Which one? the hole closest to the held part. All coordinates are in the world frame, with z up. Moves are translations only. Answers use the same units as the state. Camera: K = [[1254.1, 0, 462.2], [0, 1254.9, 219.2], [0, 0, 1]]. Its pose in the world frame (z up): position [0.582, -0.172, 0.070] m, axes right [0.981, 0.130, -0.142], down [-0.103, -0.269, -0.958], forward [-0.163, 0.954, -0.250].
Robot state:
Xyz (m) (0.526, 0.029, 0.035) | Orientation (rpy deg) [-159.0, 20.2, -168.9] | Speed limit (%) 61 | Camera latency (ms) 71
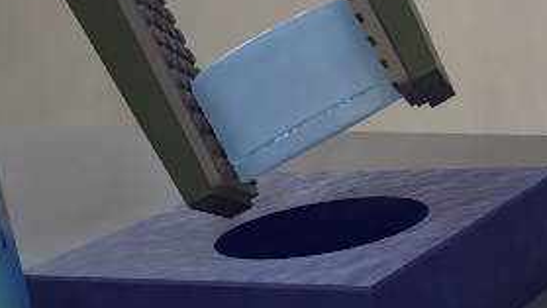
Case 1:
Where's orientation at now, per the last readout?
[-159.0, 20.2, -168.9]
